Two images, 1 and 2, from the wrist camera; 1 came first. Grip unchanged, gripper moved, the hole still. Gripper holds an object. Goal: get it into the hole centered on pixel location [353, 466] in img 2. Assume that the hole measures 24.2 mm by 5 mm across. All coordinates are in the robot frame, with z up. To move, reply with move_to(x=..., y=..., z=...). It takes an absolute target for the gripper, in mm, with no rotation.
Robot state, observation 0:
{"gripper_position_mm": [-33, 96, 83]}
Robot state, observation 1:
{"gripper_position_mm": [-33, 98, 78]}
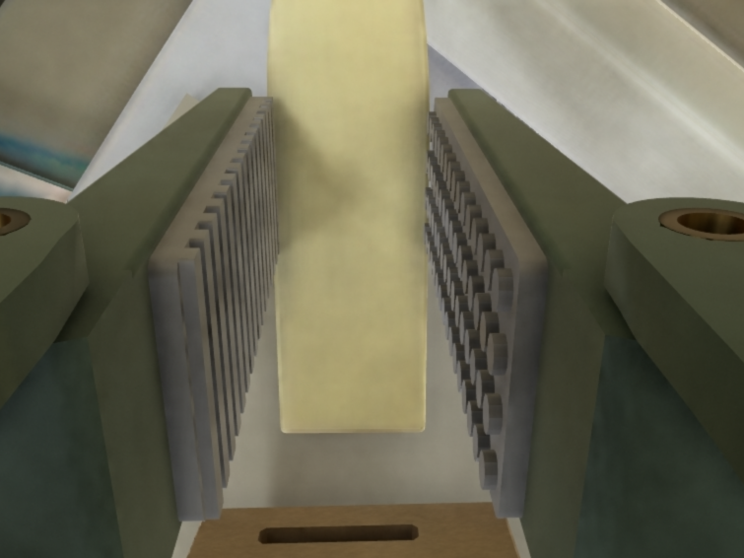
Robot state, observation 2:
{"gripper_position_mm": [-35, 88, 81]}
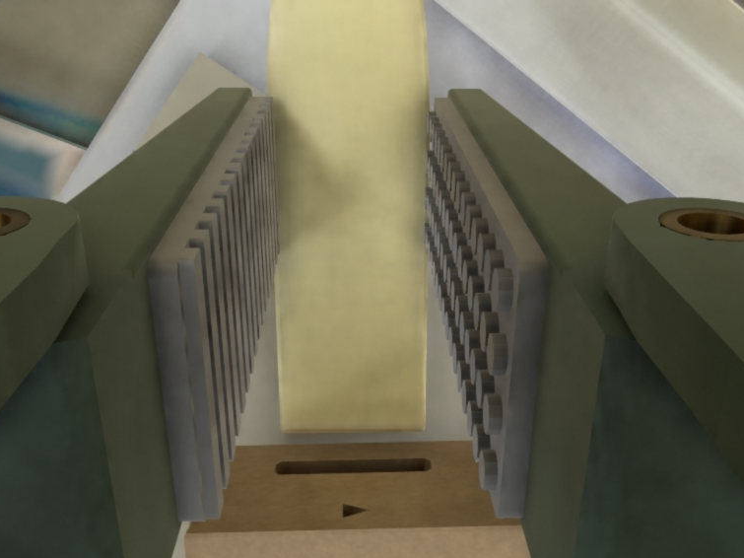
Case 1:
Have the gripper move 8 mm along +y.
move_to(x=-35, y=96, z=81)
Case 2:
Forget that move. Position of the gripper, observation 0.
[-33, 96, 83]
